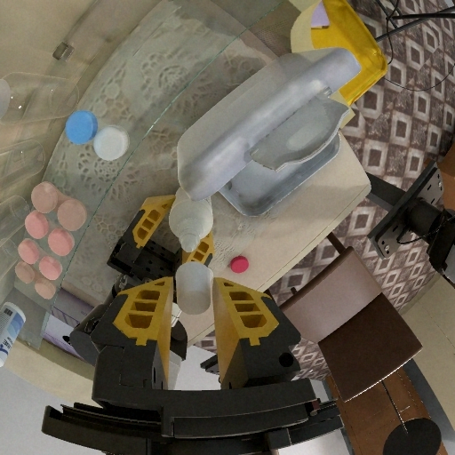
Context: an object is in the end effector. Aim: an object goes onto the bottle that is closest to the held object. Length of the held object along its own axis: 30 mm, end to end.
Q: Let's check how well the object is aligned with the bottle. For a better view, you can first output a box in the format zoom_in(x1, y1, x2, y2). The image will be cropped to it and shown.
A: zoom_in(130, 220, 230, 320)
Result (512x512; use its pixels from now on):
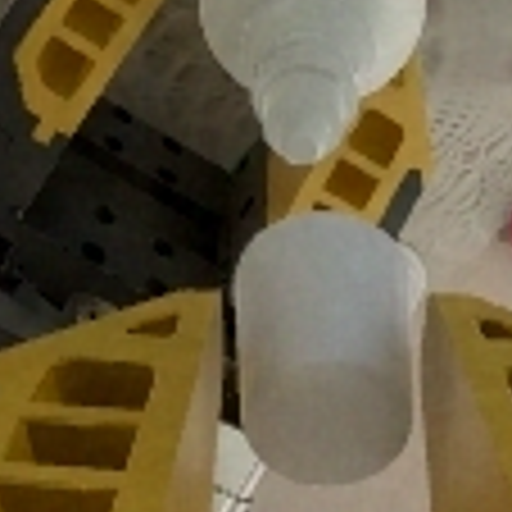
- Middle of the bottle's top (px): [301, 150]
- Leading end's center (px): [323, 287]
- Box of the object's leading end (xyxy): [234, 209, 412, 359]
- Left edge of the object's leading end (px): [233, 285]
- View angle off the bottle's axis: 34 degrees
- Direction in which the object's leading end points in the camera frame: [-0.15, -0.35, 0.92]
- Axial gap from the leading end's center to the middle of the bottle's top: 26.8 mm
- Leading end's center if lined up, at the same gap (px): [297, 261]
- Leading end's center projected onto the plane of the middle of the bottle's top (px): [323, 175]
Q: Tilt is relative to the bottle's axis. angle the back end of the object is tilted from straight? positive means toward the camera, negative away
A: +8°
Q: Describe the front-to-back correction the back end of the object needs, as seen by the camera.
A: Leaning away from the camera
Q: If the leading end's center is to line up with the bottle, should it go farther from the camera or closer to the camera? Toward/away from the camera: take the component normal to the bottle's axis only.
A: Closer
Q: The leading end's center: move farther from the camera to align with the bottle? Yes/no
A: No
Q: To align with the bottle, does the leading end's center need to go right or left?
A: Left
